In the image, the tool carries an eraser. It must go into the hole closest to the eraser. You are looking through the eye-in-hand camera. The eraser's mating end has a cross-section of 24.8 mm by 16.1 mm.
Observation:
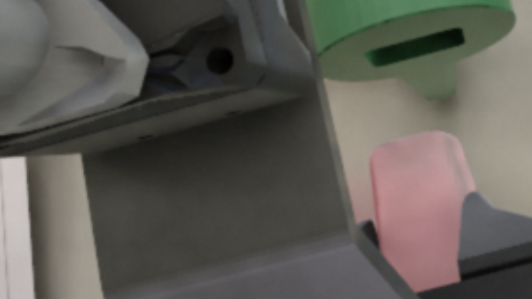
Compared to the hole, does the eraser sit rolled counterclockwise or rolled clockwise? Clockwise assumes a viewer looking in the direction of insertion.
Counterclockwise

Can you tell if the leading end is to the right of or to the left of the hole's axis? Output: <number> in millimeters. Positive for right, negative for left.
-6.9

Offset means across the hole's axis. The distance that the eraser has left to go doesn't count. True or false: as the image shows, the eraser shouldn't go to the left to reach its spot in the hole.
True

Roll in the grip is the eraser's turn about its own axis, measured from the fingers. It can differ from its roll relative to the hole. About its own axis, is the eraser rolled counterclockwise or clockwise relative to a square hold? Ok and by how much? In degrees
Counterclockwise, 6°
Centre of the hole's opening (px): (416, 48)
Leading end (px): (411, 138)
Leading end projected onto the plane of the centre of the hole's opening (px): (392, 53)
